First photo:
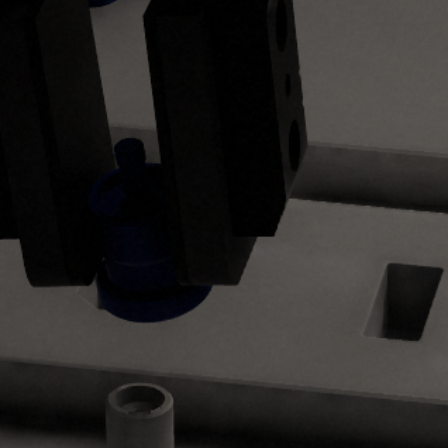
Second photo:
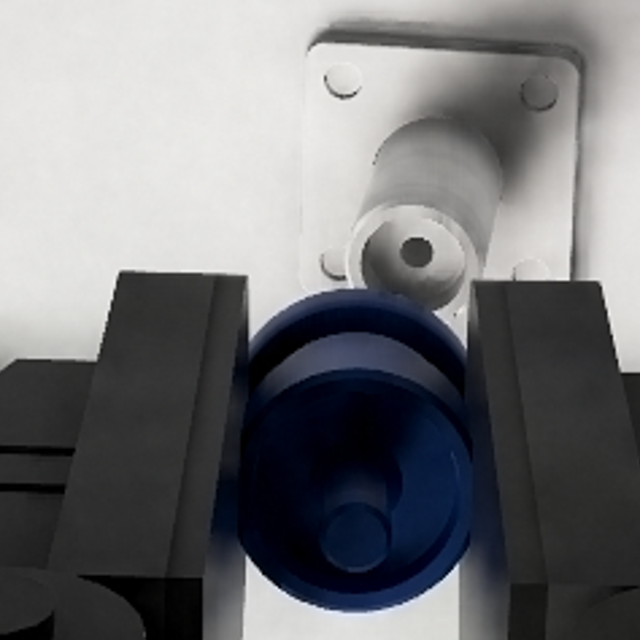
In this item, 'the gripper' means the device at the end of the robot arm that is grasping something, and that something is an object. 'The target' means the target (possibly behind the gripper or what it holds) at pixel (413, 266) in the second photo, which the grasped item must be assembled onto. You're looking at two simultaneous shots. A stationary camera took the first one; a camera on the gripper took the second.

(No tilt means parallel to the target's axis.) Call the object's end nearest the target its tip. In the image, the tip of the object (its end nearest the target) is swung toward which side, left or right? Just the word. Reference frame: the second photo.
left
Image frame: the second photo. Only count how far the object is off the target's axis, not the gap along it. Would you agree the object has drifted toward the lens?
No
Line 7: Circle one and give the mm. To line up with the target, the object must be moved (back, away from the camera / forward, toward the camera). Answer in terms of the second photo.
Forward, toward the camera, 3.5 mm
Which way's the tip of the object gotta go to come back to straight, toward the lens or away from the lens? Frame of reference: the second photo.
Toward
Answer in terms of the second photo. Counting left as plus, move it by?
-0.9 mm
